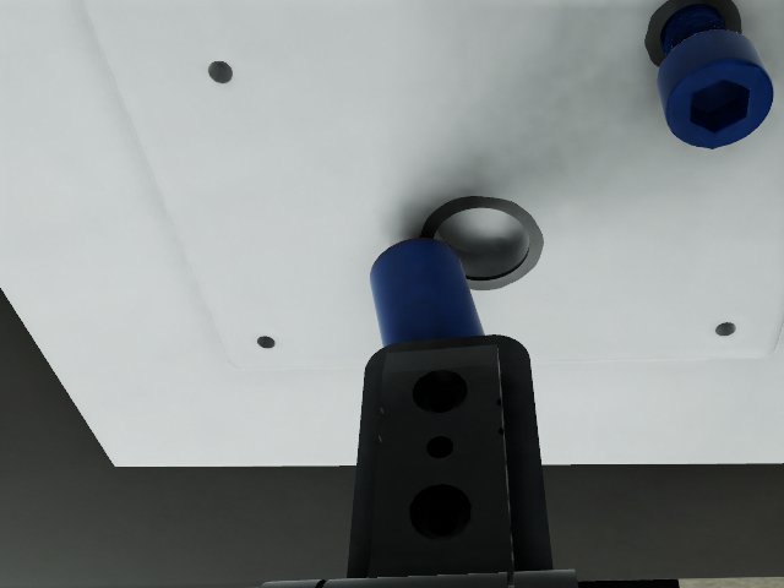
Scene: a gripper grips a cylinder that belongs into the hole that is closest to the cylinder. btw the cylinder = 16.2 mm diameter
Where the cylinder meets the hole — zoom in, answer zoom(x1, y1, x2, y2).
zoom(280, 140, 630, 490)
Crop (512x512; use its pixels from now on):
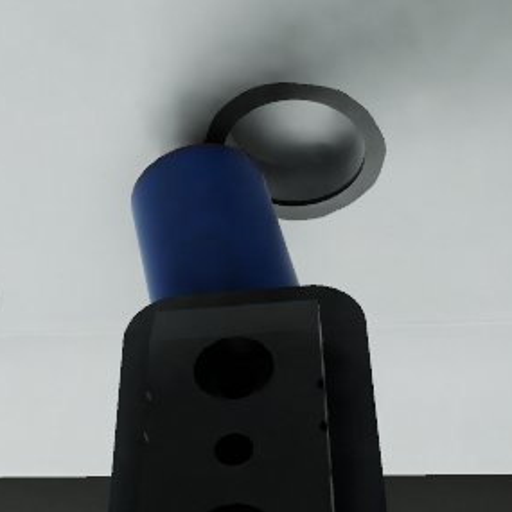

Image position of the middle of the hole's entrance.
[293, 155]

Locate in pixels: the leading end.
[197, 194]

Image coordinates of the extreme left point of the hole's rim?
[222, 152]

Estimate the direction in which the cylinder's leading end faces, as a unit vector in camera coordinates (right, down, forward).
[-0.15, -0.66, 0.73]

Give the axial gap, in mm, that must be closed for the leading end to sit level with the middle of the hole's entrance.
5.7 mm

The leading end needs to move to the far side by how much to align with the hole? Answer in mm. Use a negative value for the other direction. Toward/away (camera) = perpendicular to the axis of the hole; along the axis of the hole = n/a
-1.9

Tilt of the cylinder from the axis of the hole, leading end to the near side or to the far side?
far side

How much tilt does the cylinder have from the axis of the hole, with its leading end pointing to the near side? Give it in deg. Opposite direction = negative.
-2

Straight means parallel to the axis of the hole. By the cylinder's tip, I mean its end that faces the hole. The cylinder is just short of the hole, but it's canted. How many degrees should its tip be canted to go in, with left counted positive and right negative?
-13°
